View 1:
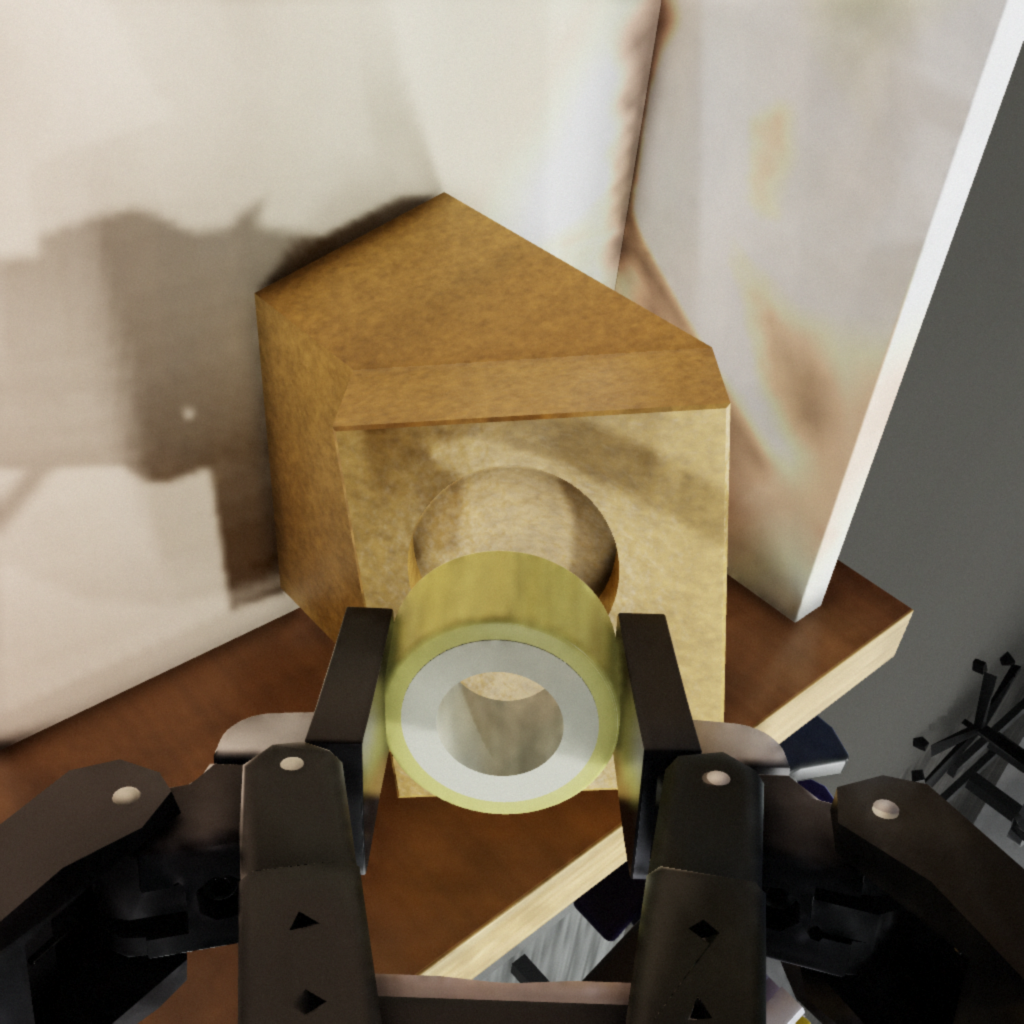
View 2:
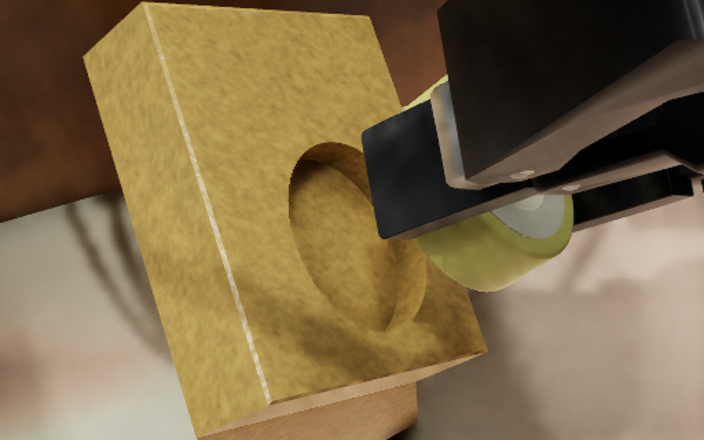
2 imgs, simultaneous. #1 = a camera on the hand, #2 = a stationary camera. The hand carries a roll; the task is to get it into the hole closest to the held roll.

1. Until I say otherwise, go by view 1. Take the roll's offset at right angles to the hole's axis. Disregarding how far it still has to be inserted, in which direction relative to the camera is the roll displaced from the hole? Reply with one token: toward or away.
toward

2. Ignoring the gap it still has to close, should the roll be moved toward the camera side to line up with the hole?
No

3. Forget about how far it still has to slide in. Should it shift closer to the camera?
No

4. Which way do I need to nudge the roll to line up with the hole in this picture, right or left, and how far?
Right, 0.9 mm

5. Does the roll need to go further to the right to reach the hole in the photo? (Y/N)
Y

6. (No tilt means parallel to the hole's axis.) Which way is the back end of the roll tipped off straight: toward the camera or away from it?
The back end is tipped away from the camera.
